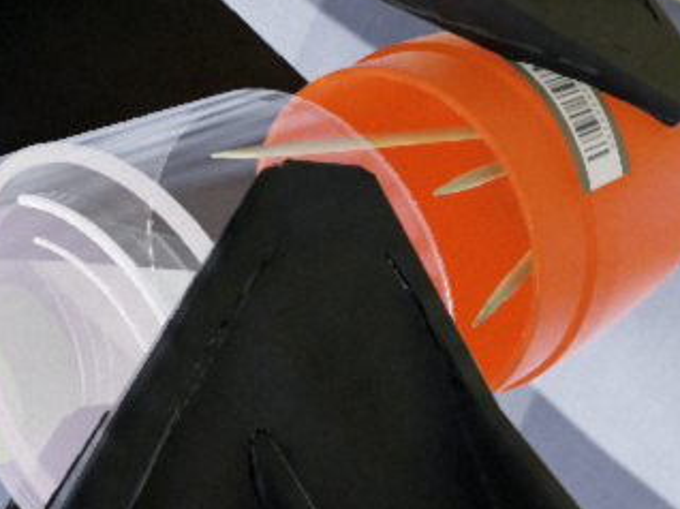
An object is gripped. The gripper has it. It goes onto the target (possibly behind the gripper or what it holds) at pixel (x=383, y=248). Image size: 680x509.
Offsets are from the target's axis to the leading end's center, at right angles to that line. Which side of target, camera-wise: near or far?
Far.
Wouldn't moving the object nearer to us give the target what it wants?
Yes
